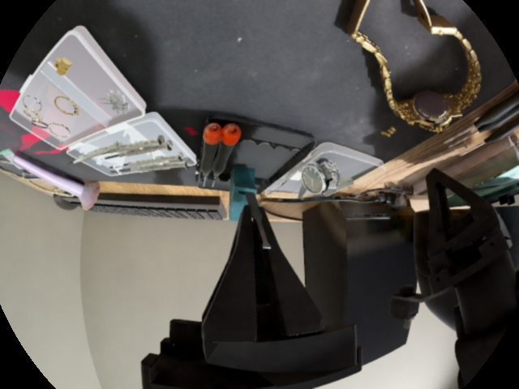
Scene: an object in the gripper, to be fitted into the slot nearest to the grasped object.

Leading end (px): [249, 192]
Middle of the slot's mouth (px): [243, 193]
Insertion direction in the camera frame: [-0.18, -0.29, 0.94]
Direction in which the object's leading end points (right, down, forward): [-0.17, -0.40, 0.90]
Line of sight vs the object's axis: 24 degrees
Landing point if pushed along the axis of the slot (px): [247, 187]
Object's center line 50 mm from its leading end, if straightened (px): [262, 221]
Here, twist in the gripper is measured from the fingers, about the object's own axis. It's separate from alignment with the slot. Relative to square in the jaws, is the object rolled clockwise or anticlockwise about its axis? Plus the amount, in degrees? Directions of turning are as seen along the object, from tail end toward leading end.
Unclear from this view: probably between 17 degrees clockwise and 12 degrees anticlockwise. I'd look again from closer, or from another side.
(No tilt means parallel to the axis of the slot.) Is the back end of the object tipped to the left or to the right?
left
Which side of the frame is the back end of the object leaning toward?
Left
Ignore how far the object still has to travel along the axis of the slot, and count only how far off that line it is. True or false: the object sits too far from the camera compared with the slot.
False
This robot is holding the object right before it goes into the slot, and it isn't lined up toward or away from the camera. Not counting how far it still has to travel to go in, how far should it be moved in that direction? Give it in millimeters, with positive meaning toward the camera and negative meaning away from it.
-3 mm
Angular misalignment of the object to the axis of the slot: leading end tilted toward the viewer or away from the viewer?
Toward
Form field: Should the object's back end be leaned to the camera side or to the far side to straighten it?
The back end should be leaned 6° to the camera side.
